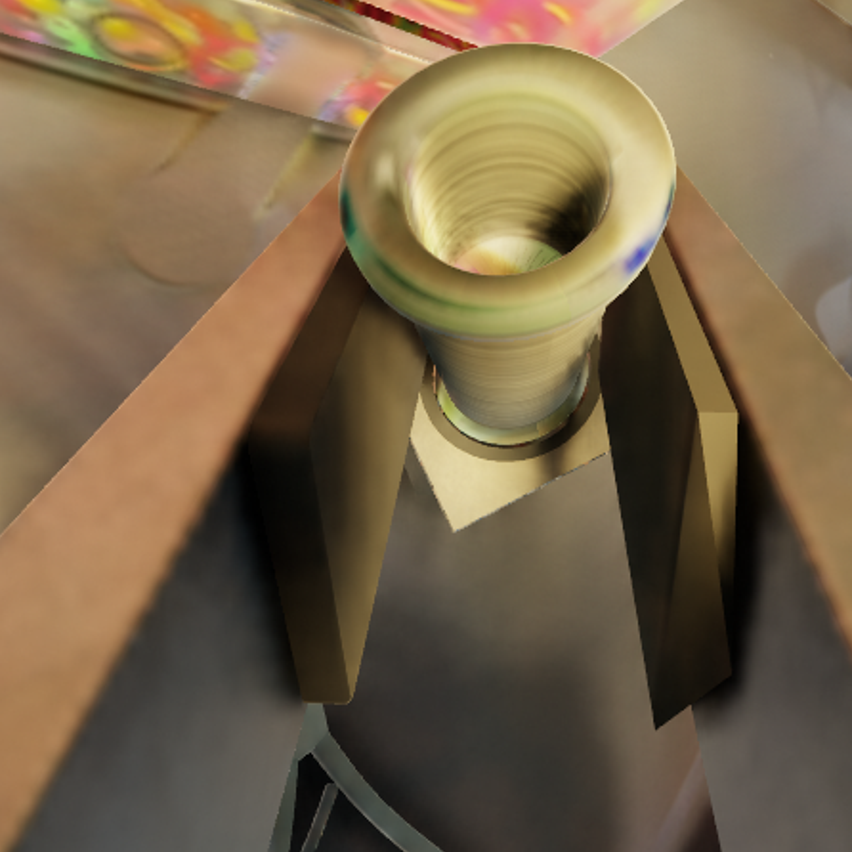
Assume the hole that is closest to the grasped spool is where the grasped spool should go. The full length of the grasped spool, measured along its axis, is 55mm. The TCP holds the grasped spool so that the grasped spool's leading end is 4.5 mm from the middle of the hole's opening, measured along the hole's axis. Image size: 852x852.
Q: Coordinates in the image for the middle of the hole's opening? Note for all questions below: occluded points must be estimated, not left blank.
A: (512, 372)

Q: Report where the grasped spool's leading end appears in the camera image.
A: (511, 370)

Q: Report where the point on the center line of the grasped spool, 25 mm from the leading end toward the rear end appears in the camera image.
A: (503, 326)

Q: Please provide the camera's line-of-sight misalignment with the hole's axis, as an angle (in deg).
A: 4°

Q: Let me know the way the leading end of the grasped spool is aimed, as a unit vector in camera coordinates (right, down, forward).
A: [0.03, 0.29, 0.96]

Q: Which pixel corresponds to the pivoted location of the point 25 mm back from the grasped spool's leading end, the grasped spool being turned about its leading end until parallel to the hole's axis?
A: (526, 359)

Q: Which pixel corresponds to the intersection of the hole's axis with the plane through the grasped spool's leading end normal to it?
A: (514, 370)

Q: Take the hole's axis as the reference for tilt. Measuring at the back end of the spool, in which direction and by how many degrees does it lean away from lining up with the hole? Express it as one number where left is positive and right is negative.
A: +5°

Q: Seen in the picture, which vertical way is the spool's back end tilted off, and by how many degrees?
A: Up, 8°

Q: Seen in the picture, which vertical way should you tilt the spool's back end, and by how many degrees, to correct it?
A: Down, 8°

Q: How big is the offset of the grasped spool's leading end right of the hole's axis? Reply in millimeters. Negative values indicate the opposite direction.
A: -0.5

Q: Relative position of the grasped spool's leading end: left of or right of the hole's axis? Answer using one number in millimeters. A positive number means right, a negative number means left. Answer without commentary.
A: -0.5

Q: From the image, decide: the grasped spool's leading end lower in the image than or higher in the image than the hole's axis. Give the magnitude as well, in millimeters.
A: 0.0 mm
